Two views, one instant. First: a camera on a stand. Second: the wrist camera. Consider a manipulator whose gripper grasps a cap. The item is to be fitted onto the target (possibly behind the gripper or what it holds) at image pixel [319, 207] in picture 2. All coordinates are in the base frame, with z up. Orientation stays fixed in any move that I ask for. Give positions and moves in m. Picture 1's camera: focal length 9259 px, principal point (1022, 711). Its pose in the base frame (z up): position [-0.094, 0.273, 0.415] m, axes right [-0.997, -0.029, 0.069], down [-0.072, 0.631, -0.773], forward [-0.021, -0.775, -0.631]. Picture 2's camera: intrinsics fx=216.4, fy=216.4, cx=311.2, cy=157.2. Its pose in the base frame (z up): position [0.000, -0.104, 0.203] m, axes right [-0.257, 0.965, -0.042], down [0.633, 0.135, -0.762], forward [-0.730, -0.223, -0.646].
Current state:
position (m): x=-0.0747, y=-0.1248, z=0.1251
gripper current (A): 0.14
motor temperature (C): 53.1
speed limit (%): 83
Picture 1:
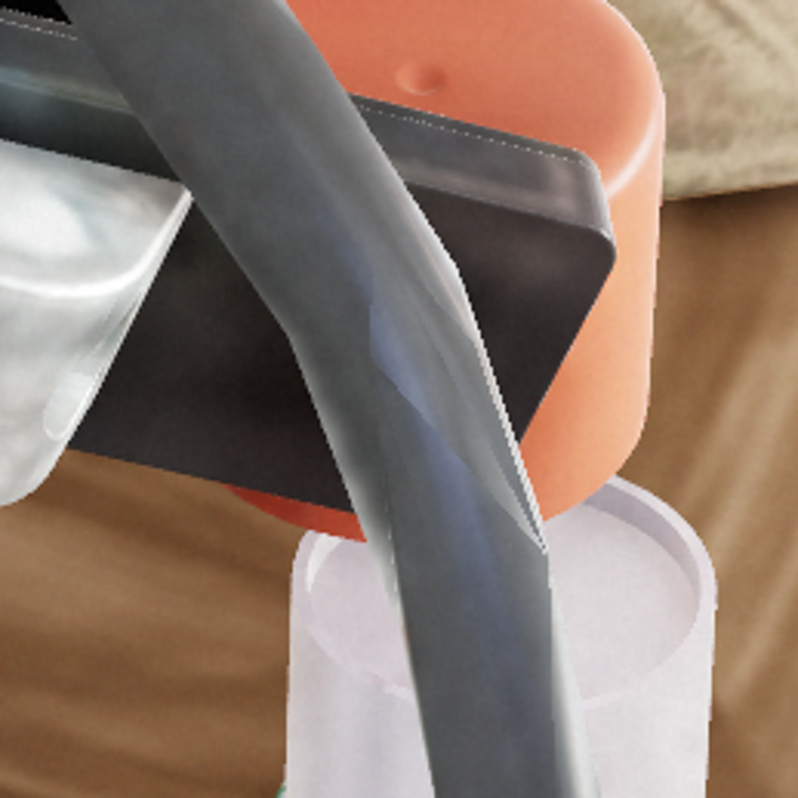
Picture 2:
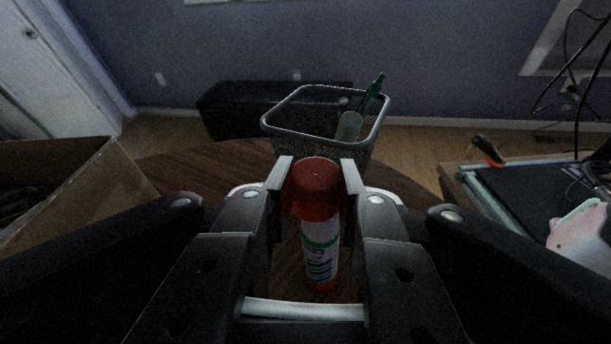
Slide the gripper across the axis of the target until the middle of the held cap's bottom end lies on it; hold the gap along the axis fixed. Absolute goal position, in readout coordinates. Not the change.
x=-0.0806, y=-0.1238, z=0.1251
